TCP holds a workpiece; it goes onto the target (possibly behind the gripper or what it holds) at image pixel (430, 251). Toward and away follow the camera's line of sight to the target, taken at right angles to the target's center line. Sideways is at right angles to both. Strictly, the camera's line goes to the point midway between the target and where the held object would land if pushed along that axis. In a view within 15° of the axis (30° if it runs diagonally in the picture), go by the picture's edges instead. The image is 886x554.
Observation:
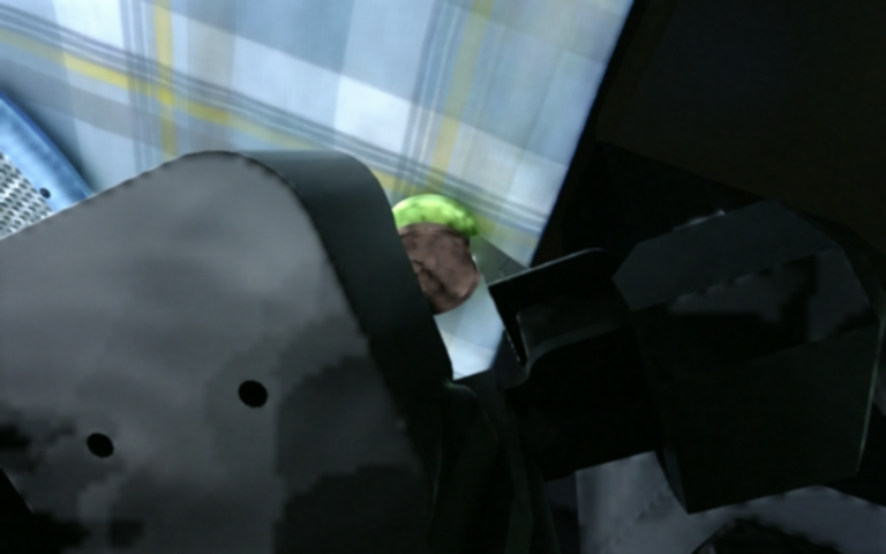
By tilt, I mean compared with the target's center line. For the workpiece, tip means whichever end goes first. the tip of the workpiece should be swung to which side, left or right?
right
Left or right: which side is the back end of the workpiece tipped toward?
Right
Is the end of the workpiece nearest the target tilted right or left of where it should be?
left
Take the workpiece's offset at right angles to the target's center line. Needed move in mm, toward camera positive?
4 mm
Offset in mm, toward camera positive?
-4 mm
